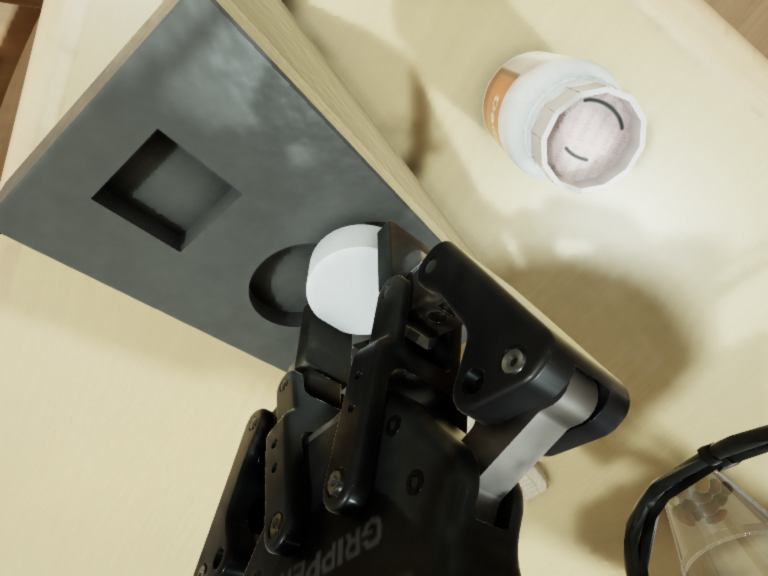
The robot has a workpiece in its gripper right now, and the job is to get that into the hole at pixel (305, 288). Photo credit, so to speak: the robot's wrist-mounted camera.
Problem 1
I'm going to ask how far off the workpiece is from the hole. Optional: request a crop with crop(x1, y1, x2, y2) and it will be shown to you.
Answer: crop(250, 130, 570, 450)
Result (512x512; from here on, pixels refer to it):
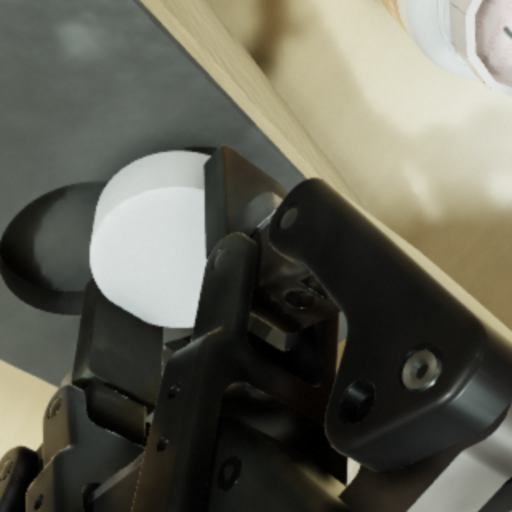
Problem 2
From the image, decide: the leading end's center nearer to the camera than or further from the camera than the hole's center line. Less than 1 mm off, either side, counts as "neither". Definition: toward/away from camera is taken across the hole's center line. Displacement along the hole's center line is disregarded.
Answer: nearer
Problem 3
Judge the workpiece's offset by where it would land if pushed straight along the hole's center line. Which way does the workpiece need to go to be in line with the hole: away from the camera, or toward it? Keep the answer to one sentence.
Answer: It needs to go away from the camera.
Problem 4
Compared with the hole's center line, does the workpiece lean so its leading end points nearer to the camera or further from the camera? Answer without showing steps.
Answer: further
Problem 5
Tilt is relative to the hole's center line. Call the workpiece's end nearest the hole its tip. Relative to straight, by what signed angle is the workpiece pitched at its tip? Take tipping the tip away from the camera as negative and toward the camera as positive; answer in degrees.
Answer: -8°
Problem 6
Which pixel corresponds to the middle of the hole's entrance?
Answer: (88, 253)
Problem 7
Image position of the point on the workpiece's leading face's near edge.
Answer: (163, 151)
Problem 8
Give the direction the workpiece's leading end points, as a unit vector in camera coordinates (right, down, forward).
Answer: [-0.02, -0.61, 0.79]
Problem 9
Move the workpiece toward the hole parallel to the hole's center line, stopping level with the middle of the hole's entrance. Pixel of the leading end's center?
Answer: (173, 206)
